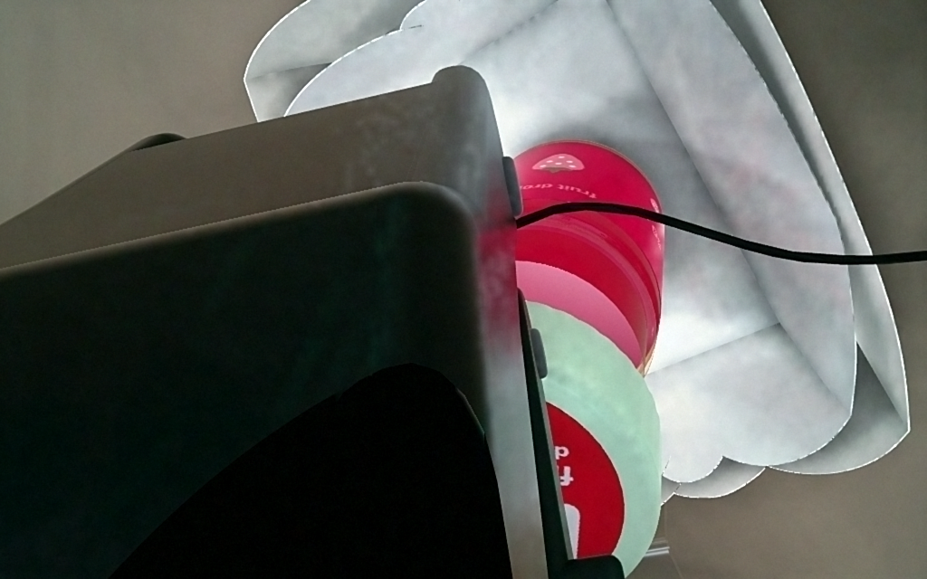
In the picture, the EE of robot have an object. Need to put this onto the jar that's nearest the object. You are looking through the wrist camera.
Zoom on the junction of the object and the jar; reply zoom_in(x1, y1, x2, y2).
zoom_in(230, 89, 720, 579)
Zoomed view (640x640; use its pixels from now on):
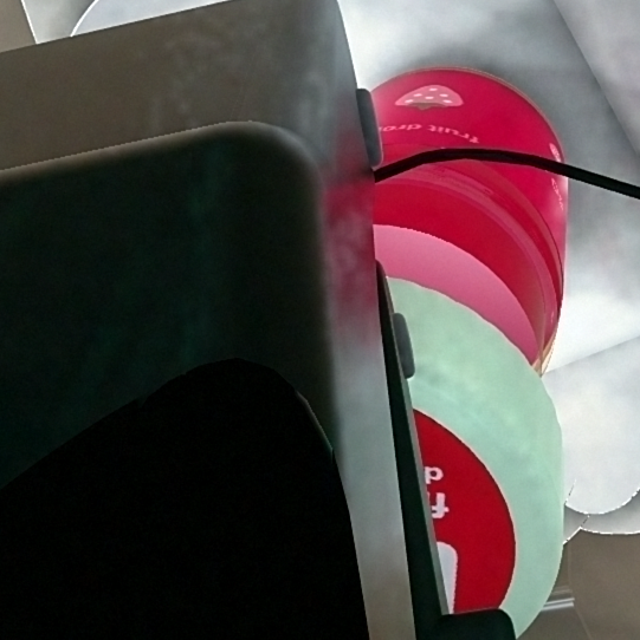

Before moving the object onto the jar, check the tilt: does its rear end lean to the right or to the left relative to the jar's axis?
Right

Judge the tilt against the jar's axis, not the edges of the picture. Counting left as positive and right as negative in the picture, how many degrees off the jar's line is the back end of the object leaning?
-2°

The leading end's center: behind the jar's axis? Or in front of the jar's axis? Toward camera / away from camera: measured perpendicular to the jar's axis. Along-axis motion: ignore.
Behind

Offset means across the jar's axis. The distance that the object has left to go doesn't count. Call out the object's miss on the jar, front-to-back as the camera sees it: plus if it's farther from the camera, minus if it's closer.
+3 mm

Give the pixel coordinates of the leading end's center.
(358, 447)

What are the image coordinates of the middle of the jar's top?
(382, 367)

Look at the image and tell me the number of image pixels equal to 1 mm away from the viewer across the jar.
5.5

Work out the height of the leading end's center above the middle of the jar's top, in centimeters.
1.7 cm

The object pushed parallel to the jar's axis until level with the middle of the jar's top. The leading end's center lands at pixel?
(381, 381)

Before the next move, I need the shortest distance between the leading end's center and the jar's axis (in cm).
0.3 cm
